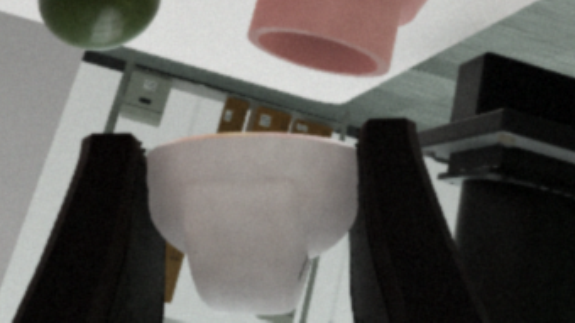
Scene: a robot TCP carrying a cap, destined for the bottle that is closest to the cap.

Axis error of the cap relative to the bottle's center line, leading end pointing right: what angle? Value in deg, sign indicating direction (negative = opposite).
-14

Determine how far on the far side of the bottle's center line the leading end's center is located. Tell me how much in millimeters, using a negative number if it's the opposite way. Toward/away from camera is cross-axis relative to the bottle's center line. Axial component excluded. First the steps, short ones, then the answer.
Leading end at (255, 151), bottle at (317, 54)
Gap along the axis ≈ 13.1 mm
Pushed straight on, it lands at (279, 57)
Its miss has a component of 13.0 px to the far side
Scale that way ≈ 1.79 px/mm
Offset = 13.0 / 1.79 = 7.3 mm
So: 7.3

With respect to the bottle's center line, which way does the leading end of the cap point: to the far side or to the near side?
Far side
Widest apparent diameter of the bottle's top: 147 px
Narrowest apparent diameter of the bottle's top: 37 px
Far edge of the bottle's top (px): (312, 70)
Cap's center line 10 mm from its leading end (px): (254, 231)
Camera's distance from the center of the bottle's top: 9.6 cm
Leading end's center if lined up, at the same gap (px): (293, 154)
